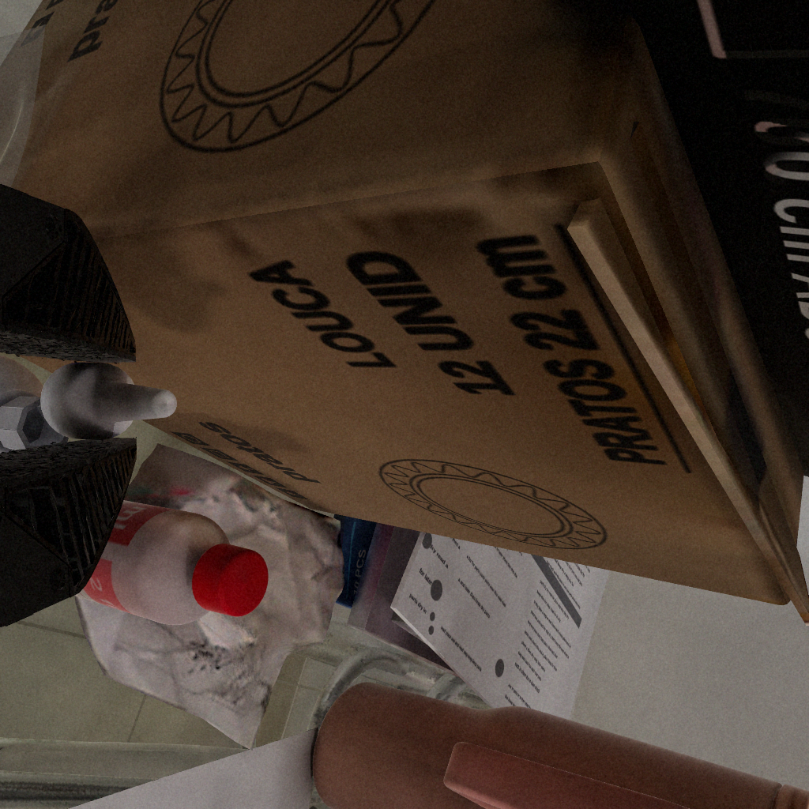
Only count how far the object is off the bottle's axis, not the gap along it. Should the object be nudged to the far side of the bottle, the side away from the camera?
No
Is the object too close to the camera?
No.
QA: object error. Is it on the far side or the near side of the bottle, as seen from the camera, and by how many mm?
Far side, 4.7 mm
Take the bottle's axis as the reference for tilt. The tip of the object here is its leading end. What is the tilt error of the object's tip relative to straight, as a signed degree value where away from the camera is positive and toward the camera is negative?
+6°
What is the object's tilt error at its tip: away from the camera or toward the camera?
The tip is off by 6° away from the camera.
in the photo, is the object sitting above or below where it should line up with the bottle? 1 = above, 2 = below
1
